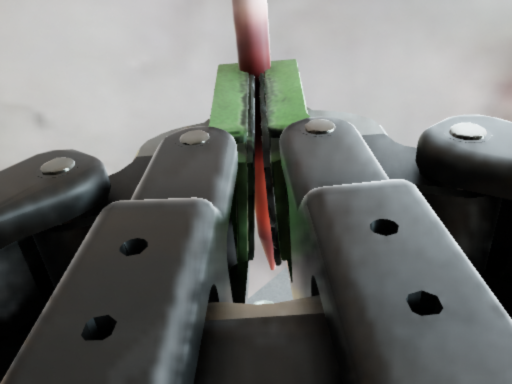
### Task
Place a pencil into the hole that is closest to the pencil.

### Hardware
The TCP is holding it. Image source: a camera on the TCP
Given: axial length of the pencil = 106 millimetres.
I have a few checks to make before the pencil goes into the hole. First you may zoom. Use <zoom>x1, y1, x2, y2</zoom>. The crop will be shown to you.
<zoom>150, 184, 350, 384</zoom>
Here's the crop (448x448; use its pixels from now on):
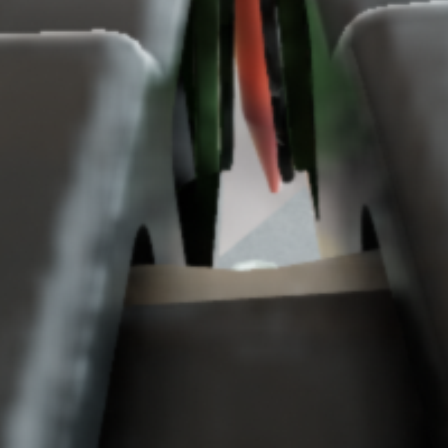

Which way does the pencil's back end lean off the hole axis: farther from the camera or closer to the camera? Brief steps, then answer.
Leading end at (275, 191)
30 mm back along its center line: (261, 38)
If it were straight, that would be at (297, 30)
The difference has a component of 10.5 px closer to the camera
At about 5.06 px/mm, that's 10.5 / 5.06 = 2.1 mm
Its back end leans asin(2.1 / 30) = 4° that way, so its leading end points farther from the camera
So: closer

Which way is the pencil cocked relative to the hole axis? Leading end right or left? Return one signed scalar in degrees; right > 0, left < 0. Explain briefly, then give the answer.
Leading end at (275, 191)
30 mm back along its center line: (261, 38)
If it were straight, that would be at (297, 30)
The difference has a component of 34.0 px left
At about 8.01 px/mm, that's 34.0 / 8.01 = 4.2 mm
Its back end leans asin(4.2 / 30) = 8° that way, so its leading end points right
So: 8

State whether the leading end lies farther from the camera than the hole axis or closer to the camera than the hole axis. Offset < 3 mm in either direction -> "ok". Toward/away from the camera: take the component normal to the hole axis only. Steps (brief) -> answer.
Leading end at (275, 191), hole at (257, 290)
Gap along the axis ≈ 29.1 mm
Pushed straight in, it lands at (258, 312)
Its miss has a component of 22.2 px closer to the camera
Scale that way ≈ 5.12 px/mm
Offset = 22.2 / 5.12 = 4.3 mm
So: closer
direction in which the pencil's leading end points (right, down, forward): [0.08, 0.75, 0.66]
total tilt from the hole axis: 9 degrees
